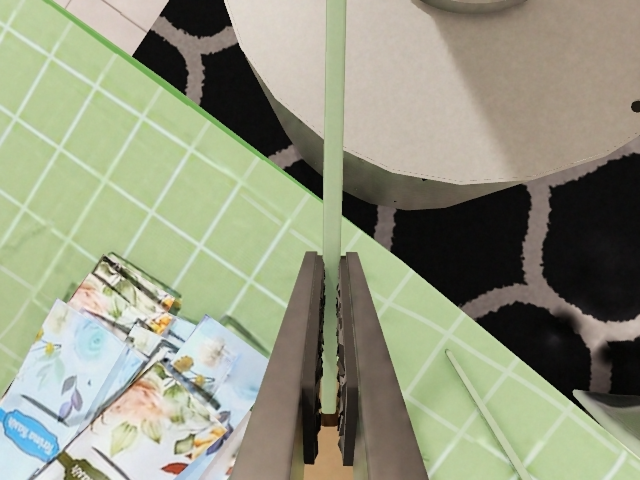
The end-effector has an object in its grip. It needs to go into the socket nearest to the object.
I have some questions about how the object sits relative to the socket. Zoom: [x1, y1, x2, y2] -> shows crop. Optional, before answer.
[280, 360, 380, 460]
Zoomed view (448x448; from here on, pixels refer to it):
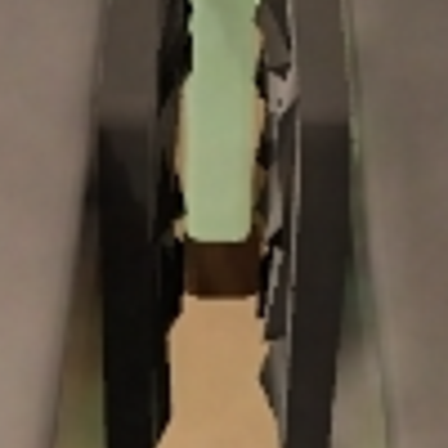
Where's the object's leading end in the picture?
[217, 217]
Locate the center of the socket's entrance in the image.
[222, 258]
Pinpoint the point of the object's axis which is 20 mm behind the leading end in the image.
[220, 89]
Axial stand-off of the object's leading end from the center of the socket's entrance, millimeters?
3 mm
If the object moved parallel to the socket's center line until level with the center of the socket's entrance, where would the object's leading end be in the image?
[219, 232]
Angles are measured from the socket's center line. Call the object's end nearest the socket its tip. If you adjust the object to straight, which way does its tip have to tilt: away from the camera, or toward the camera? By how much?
Away from the camera, 2 degrees
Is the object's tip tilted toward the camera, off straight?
Yes.
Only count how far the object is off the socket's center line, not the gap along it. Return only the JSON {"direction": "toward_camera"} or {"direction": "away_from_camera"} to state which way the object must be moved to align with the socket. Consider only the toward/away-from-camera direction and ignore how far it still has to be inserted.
{"direction": "toward_camera"}
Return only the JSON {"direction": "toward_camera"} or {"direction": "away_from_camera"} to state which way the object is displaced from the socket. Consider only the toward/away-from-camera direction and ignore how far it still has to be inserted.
{"direction": "away_from_camera"}
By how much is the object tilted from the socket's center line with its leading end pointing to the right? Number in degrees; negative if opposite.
-5
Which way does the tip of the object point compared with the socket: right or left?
Left
